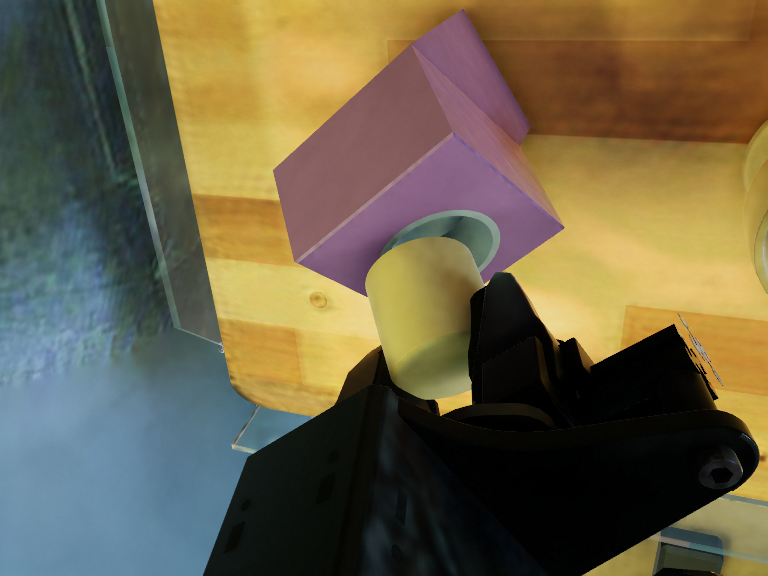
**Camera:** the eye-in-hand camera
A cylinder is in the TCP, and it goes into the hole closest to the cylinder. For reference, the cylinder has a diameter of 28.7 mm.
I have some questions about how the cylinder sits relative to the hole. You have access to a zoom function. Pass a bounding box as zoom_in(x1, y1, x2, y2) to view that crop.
zoom_in(230, 130, 540, 440)
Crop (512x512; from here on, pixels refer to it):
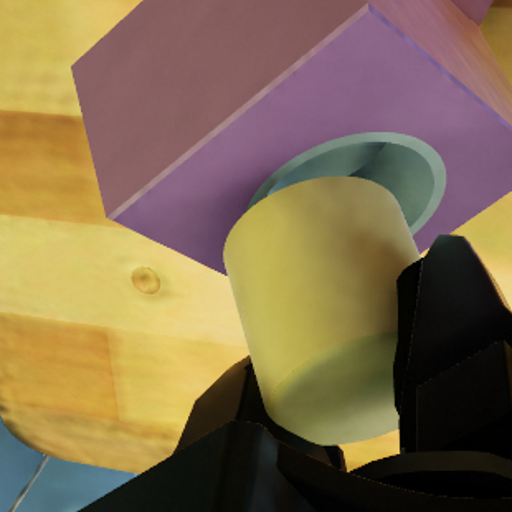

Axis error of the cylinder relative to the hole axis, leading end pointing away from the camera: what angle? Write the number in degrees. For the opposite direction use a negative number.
1

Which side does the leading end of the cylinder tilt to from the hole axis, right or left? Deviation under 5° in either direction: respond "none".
none

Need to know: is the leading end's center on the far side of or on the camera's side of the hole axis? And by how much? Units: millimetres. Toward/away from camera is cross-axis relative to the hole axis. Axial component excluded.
Camera's side, 2.0 mm

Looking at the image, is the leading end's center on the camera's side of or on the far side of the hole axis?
Camera's side

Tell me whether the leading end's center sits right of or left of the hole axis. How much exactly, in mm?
Left, 6.6 mm

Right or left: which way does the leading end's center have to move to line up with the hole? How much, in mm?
Right, 6.6 mm
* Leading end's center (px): (313, 239)
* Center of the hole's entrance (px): (345, 207)
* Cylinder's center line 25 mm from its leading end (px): (358, 371)
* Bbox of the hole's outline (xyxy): [255, 141, 433, 266]
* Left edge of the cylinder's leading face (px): (227, 271)
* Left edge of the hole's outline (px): (259, 240)
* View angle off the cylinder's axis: 53°
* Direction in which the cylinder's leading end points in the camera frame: [-0.23, -0.77, 0.60]

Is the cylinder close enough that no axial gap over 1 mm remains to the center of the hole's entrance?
No
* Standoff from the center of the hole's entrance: 5.0 mm
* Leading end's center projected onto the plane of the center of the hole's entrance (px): (304, 215)
